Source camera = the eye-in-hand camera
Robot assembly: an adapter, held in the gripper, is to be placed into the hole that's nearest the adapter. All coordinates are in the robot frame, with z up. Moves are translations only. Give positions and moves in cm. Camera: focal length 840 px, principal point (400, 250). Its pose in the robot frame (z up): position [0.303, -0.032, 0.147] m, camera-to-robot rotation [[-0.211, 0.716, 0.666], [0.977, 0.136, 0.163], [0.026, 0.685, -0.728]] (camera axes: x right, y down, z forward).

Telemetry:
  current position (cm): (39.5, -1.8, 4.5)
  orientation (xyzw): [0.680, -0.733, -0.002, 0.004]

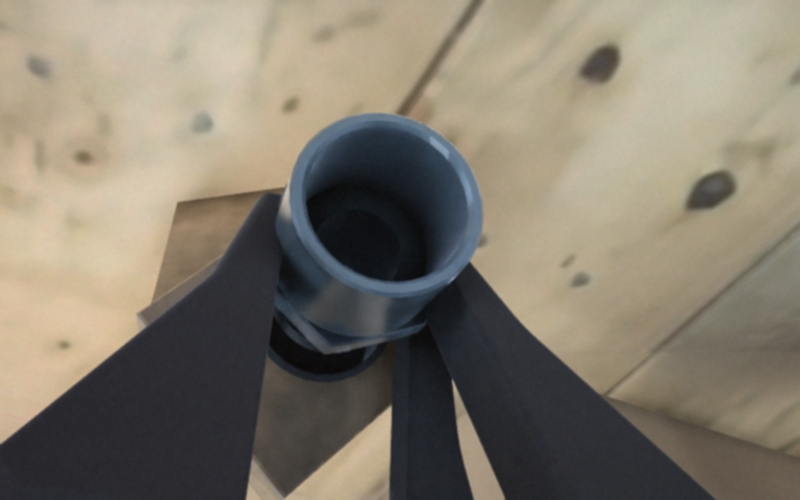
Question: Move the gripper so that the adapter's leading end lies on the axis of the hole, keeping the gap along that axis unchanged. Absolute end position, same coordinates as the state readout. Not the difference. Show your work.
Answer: Now at (39.5, -1.8, 4.5)
Move by (0.1, 0.0, 0.2)
x: 39.5 + 0.1 = 39.6
y: -1.8 + 0.0 = -1.8
z: 4.5 + 0.2 = 4.7
Final answer: (39.6, -1.8, 4.7)
